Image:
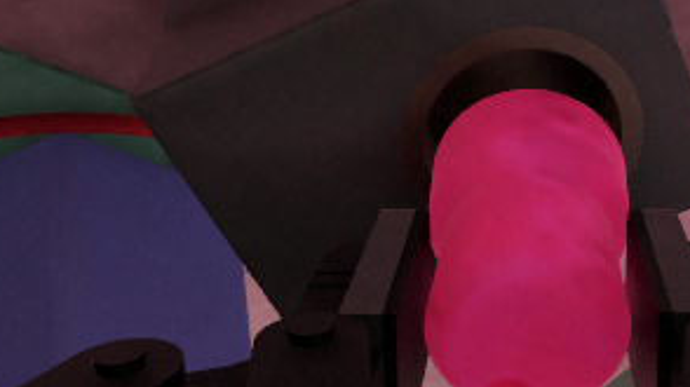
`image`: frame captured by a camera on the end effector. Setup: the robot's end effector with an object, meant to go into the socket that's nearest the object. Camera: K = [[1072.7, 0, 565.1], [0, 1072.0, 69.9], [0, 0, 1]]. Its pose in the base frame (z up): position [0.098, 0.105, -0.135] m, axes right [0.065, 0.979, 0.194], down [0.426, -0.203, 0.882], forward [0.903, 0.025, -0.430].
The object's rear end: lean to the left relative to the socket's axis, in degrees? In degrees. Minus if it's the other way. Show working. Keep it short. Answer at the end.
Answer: Leading end at (529, 169)
30 mm back along its center line: (528, 271)
If it were straight, that would be at (551, 270)
The difference has a component of 22.9 px to the left
At about 6.76 px/mm, that's 22.9 / 6.76 = 3.4 mm
Its rear end leans asin(3.4 / 30) = 7° that way, so its leading end points to the right
Answer: 7

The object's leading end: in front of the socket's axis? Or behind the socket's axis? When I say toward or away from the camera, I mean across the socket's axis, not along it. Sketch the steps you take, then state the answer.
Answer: Leading end at (529, 169), socket at (523, 139)
Gap along the axis ≈ 7.8 mm
Pushed straight in, it lands at (524, 148)
Its miss has a component of 8.8 px away from the viewer
Scale that way ≈ 4.86 px/mm
Offset = 8.8 / 4.86 = 1.8 mm
Answer: Behind

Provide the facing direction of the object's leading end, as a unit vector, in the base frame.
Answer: [0.64, 0.08, -0.76]

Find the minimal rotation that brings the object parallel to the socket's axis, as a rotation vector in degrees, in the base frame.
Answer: [-5, 1, -4]
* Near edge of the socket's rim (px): (504, 50)
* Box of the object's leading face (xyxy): [435, 85, 622, 248]
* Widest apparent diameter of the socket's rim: 200 px
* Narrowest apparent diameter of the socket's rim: 174 px
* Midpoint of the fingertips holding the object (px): (528, 288)
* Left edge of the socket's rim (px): (425, 161)
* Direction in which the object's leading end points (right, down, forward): [-0.03, -0.42, 0.91]
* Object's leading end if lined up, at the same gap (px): (528, 160)
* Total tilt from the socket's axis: 7°
